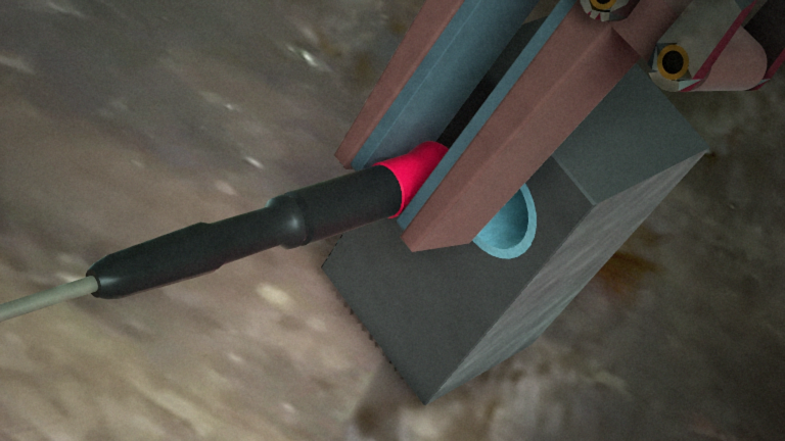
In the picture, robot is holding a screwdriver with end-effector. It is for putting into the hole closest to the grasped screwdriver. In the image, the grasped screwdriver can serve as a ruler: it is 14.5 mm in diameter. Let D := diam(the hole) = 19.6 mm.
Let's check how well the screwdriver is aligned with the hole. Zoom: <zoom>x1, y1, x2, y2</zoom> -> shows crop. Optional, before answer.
<zoom>270, 0, 600, 330</zoom>
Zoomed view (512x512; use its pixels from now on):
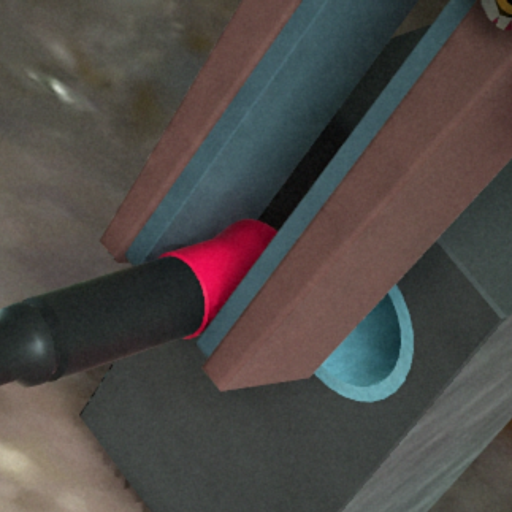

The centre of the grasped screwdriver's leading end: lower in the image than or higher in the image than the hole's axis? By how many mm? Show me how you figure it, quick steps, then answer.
Leading end at (262, 268), hole at (347, 320)
Gap along the axis ≈ 11.3 mm
Pushed straight in, it lands at (318, 244)
Its miss has a component of 81.3 px up in the image
Scale that way ≈ 7.14 px/mm
Offset = 81.3 / 7.14 = 11.4 mm
So: 11.4 mm higher
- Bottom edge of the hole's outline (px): (376, 384)
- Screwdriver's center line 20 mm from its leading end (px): (153, 303)
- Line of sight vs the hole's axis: 47°
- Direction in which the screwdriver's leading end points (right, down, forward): [0.74, -0.25, 0.63]
